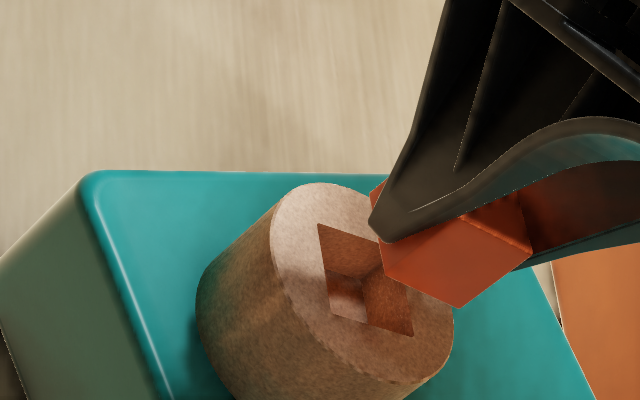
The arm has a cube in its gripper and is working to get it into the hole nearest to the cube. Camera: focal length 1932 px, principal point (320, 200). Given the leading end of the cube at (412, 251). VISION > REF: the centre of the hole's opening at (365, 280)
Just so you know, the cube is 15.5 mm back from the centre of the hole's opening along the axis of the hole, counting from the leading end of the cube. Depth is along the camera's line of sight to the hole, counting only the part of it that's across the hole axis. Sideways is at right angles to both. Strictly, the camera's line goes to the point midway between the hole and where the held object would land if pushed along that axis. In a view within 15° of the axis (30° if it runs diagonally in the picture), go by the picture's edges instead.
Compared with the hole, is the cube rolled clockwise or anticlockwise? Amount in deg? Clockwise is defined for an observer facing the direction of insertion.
3 deg clockwise
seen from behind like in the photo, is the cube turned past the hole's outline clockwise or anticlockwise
clockwise
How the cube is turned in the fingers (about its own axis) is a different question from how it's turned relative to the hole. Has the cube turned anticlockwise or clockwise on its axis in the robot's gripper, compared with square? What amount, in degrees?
0 deg
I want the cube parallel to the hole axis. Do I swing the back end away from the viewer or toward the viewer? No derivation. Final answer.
toward
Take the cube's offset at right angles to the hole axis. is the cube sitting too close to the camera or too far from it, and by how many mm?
too far from the camera, 4.8 mm
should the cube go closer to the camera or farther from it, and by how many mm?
closer to the camera, 4.8 mm
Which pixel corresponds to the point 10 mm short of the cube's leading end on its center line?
(437, 232)
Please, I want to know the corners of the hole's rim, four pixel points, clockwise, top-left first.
(316, 222), (397, 249), (414, 338), (331, 313)
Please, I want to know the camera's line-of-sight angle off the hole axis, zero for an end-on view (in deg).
53
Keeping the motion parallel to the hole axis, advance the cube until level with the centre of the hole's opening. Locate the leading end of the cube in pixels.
(378, 279)
